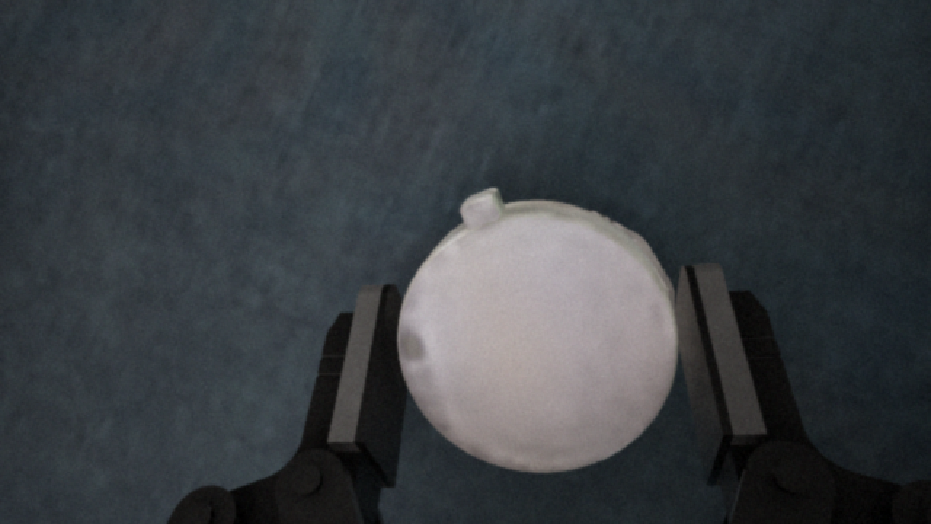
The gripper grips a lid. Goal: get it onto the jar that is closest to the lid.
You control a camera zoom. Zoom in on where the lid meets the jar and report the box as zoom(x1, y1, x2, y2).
zoom(330, 70, 760, 500)
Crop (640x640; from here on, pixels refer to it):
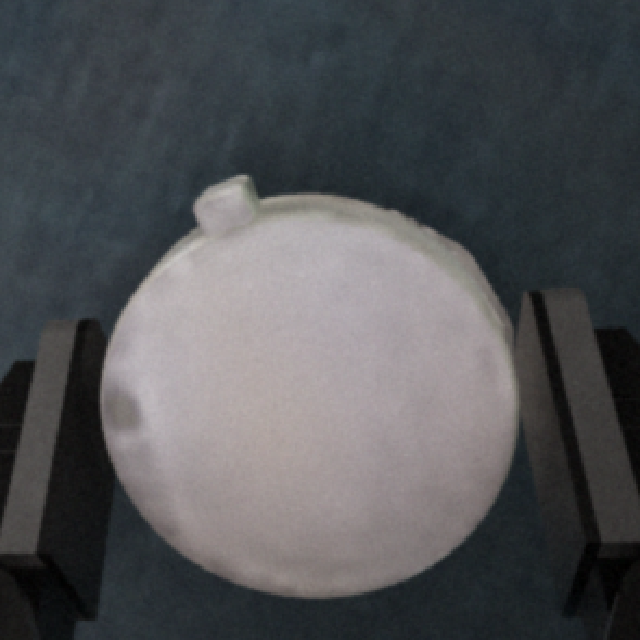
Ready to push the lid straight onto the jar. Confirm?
Not yet. Swing the lid's back end 12 degrees up in the image, pivoting on its leading end. Move the lid 6 mm right and 1 mm down in the image. Then push it straight on.
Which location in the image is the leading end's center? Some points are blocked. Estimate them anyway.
(306, 380)
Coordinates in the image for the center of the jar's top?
(347, 366)
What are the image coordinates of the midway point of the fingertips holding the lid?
(307, 351)
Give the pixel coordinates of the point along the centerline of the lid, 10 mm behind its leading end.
(303, 408)
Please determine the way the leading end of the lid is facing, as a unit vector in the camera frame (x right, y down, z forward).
[0.15, -0.27, 0.95]
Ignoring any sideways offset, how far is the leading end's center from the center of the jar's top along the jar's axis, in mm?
Unclear from nearly end-on: about 13 to 29 mm. A look from the side would help.
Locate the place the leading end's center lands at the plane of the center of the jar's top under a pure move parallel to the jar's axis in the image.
(310, 362)
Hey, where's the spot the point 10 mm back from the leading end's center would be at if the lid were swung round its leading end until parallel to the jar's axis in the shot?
(304, 392)
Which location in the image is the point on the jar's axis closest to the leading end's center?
(347, 384)
